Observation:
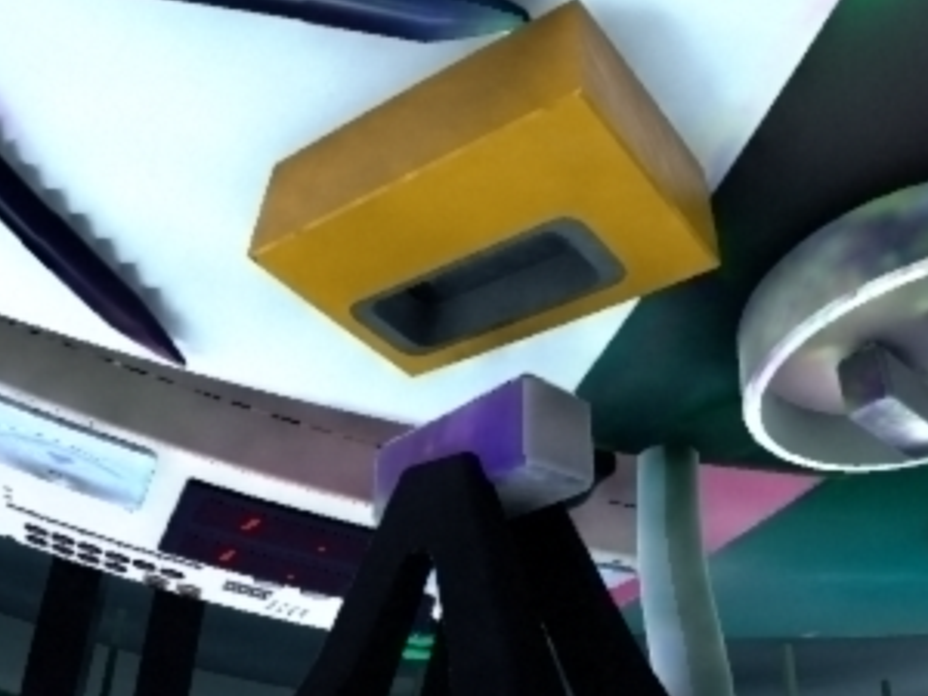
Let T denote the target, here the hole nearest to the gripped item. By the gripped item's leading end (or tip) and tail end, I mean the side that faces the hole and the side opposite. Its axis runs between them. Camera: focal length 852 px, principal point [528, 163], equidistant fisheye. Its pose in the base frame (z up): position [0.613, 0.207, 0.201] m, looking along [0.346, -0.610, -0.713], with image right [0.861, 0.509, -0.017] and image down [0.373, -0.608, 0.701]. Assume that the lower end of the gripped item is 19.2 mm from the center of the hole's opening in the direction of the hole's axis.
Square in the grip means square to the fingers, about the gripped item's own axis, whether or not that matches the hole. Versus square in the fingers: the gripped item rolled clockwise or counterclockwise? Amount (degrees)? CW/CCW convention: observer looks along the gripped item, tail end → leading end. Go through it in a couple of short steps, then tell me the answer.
Across its leading end, its midline runs from [443, 407] to [508, 433]
Square in the fingers, that would run from [447, 405] to [504, 435]
So it's rolled about 7° counterclockwise
=> Counterclockwise, 7°
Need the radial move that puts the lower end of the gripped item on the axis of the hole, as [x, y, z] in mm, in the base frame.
[-4.2, 7.6, 0.0]
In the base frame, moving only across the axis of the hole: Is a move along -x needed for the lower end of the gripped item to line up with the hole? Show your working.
Move right ≈ -0.4 mm, along [0.90, 0.44, 0.00]
Move farther from the camera ≈ -8.6 mm, along [0.44, -0.90, 0.00]
x: -0.4 × 0.9 + -8.6 × 0.44 = -4.1 mm
=> Yes
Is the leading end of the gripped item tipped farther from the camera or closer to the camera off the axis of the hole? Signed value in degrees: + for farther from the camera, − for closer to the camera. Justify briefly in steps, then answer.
If it were straight, the gripped item would be seen about 62° from end-on
It's seen about 63° from end-on
Its tail end leans 63 - 62 = 1° farther from the camera, so its leading end points closer to the camera
=> -1
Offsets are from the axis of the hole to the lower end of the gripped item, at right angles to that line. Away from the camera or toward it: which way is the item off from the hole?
away
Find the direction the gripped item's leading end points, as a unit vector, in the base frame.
[-0.05, 0.00, -1.00]
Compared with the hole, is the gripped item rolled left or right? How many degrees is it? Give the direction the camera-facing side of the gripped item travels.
Left, 11°
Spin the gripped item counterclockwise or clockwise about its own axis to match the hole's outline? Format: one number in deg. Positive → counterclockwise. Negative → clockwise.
-11
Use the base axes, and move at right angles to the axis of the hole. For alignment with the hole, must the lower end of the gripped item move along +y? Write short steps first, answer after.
Move right ≈ -0.4 mm, along [0.90, 0.44, 0.00]
Move farther from the camera ≈ -8.6 mm, along [0.44, -0.90, 0.00]
y: -0.4 × 0.44 + -8.6 × -0.9 = 7.6 mm
=> Yes
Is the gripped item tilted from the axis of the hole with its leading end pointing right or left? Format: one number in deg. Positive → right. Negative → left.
-3
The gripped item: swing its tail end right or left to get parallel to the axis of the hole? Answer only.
Left
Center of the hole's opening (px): [482, 295]
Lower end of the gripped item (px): [476, 421]
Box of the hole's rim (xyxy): [364, 226, 607, 350]
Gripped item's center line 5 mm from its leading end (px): [476, 448]
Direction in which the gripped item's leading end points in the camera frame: [-0.03, -0.72, 0.69]
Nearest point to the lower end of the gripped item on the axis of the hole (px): [475, 394]
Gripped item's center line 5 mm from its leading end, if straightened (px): [475, 448]
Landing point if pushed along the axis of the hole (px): [482, 324]
